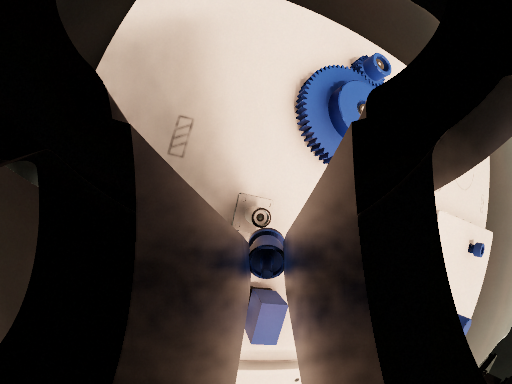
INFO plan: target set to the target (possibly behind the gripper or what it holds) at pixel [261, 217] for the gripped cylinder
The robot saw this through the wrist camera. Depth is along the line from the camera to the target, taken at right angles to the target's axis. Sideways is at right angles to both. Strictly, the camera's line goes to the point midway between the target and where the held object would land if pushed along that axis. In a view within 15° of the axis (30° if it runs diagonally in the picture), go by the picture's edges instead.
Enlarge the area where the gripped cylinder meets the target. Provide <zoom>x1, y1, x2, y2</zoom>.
<zoom>220, 170, 340, 290</zoom>
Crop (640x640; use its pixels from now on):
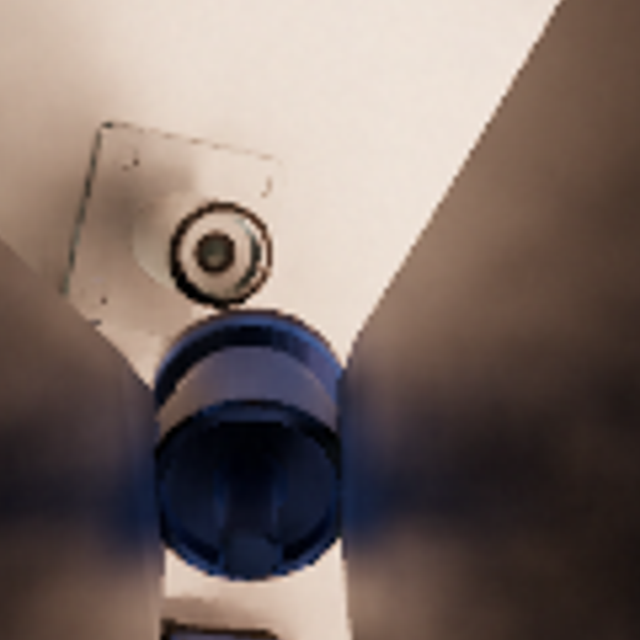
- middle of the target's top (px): (222, 255)
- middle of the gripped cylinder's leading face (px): (249, 396)
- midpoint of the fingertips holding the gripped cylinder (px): (239, 451)
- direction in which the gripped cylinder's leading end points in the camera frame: [0.04, -0.21, 0.98]
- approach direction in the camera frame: [-0.24, 0.01, 0.97]
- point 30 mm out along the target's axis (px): (368, 311)
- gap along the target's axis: 5 mm
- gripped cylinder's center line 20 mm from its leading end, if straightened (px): (344, 465)
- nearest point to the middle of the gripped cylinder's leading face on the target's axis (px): (241, 263)
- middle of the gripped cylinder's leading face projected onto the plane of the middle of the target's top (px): (230, 382)
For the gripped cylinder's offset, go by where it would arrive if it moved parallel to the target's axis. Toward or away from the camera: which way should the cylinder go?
Toward the camera
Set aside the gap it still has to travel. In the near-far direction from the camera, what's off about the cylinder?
It's too far from the camera.
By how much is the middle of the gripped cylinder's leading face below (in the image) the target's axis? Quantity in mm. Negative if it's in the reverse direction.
+8
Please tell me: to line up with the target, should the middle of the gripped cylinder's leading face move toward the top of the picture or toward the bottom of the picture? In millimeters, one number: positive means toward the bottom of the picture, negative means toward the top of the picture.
-8
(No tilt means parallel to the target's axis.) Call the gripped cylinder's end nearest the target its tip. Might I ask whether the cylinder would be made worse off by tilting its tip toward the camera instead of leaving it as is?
No
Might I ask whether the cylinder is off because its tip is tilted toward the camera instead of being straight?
No
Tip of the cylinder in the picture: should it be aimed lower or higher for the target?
lower
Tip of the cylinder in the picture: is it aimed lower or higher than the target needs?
higher
